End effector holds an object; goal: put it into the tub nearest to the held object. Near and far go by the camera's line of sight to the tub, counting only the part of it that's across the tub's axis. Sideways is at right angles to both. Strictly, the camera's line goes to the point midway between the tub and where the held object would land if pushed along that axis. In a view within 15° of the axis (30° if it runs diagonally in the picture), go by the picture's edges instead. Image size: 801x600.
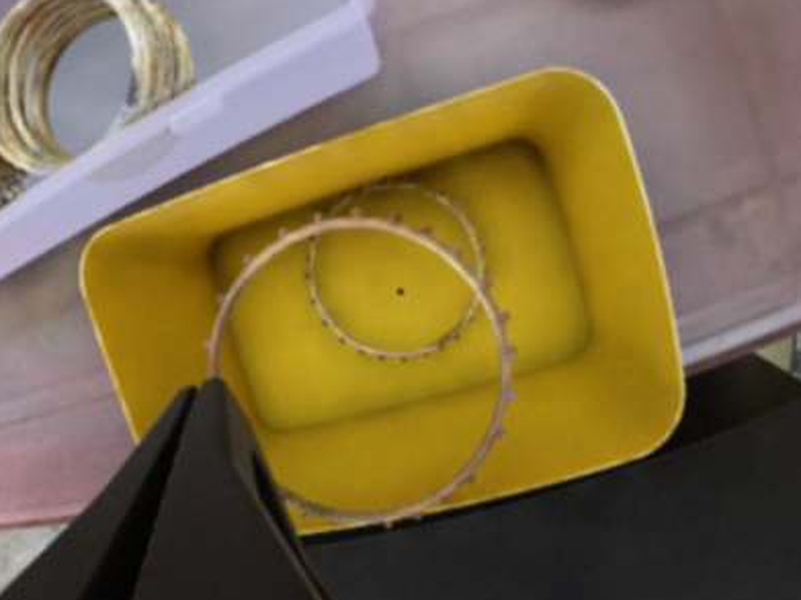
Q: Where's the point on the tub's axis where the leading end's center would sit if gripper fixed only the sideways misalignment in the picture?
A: (357, 364)

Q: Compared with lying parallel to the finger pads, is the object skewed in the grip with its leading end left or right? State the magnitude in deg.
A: Hard to tell from this view: probably between 0° and 33° right. I'd look again from closer, or from another side.

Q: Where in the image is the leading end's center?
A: (354, 374)

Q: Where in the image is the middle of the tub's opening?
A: (370, 340)

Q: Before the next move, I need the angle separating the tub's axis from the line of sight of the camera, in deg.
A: 15°

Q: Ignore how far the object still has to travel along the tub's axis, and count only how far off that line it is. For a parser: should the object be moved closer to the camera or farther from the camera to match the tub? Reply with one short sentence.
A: It should be moved closer to the camera.

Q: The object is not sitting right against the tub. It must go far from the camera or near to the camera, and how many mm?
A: Near to the camera, by 1.7 mm.

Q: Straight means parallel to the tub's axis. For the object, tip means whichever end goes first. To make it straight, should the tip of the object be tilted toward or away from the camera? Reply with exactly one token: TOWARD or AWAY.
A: TOWARD

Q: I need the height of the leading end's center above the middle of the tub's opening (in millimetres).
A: 18.8 mm

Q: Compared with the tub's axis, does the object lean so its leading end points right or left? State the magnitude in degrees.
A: Right, 5°

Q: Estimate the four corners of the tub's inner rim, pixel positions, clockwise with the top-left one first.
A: (74, 246), (594, 59), (684, 438), (179, 542)

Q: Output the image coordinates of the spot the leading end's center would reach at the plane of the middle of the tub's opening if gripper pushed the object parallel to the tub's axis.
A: (368, 348)
